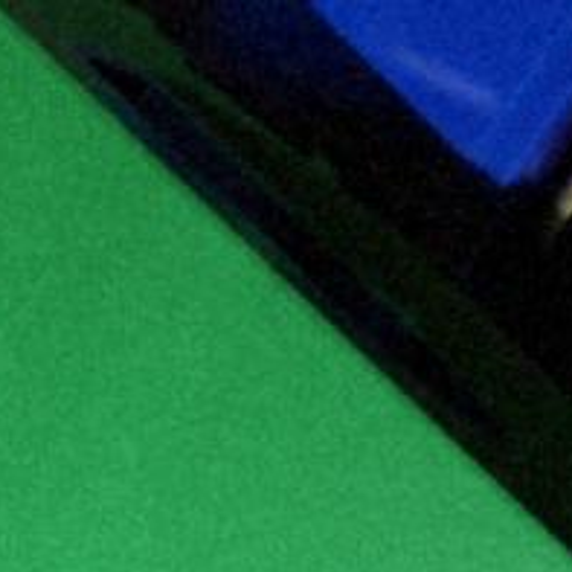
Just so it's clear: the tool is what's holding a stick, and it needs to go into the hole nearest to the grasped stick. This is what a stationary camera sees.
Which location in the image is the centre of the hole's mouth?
(313, 257)

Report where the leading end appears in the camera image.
(332, 179)

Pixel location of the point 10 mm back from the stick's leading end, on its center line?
(405, 71)

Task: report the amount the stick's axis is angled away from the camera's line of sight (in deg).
85.3°

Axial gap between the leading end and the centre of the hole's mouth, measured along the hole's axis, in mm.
3.7 mm

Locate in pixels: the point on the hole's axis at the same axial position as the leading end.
(346, 219)

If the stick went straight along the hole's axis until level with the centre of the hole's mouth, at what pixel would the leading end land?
(302, 215)

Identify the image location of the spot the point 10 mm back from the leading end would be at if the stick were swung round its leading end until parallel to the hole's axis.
(415, 80)

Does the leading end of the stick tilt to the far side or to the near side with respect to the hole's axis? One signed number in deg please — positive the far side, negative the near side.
-4.0

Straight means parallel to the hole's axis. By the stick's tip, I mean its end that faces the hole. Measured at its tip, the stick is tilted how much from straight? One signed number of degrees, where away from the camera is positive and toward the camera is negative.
-4.0°

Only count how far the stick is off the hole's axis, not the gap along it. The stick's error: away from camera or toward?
Away from the camera.

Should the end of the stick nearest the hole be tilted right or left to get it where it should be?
left

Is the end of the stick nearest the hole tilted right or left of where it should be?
right

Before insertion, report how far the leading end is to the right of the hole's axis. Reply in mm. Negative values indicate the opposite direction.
-2.5

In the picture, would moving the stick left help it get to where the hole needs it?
No
